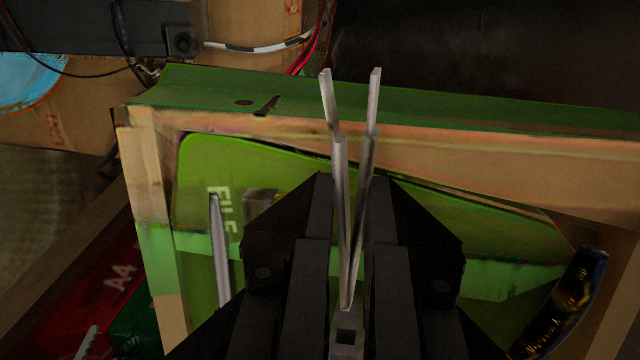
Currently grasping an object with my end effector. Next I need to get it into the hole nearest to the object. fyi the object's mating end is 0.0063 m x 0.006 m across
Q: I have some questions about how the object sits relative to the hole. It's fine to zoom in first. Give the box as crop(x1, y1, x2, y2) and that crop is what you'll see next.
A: crop(280, 230, 410, 360)
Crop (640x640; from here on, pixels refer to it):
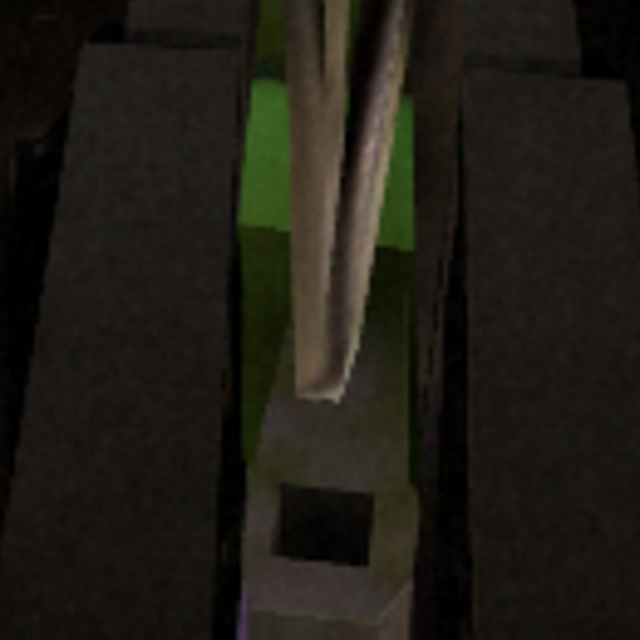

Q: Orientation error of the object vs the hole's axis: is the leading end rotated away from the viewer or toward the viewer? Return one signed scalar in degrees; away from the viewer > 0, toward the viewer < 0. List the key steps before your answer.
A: Leading end at (327,373)
30 mm back along its center line: (339,114)
If it were straight, that would be at (337,79)
The difference has a component of 32.2 px toward the viewer
At about 7.9 px/mm, that's 32.2 / 7.9 = 4.1 mm
Its back end leans asin(4.1 / 30) = 8° that way, so its leading end points away from the viewer
Answer: 8

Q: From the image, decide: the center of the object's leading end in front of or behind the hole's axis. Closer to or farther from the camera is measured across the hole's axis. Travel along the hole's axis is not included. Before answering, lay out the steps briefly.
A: Leading end at (327,373), hole at (323,524)
Gap along the axis ≈ 19.1 mm
Pushed straight in, it lands at (321,538)
Its miss has a component of 13.5 px toward the viewer
Scale that way ≈ 8.95 px/mm
Offset = 13.5 / 8.95 = 1.5 mm
Answer: in front

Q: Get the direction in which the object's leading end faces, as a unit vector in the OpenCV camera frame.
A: [0.00, 0.82, 0.57]

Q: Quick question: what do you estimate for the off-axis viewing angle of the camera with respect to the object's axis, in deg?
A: 39°

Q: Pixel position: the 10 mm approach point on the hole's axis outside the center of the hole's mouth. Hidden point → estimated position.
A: (325,441)
